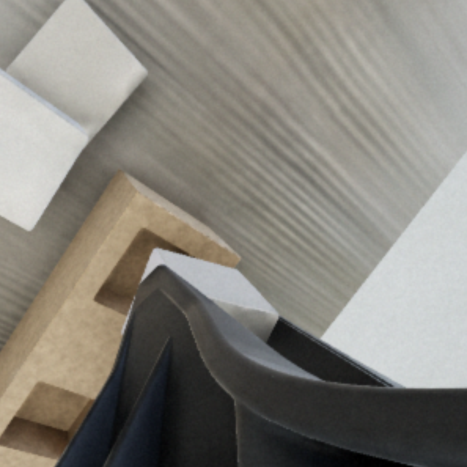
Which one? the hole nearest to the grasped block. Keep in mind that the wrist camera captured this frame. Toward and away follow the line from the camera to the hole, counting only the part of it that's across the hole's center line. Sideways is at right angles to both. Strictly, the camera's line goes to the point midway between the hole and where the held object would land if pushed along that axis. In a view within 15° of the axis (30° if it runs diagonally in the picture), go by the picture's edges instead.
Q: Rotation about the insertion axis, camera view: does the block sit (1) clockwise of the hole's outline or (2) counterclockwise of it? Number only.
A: 2
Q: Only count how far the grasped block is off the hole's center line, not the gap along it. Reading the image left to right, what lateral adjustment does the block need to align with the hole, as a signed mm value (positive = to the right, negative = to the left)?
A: -5 mm
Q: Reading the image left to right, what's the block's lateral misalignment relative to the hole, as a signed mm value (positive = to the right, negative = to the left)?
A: +5 mm
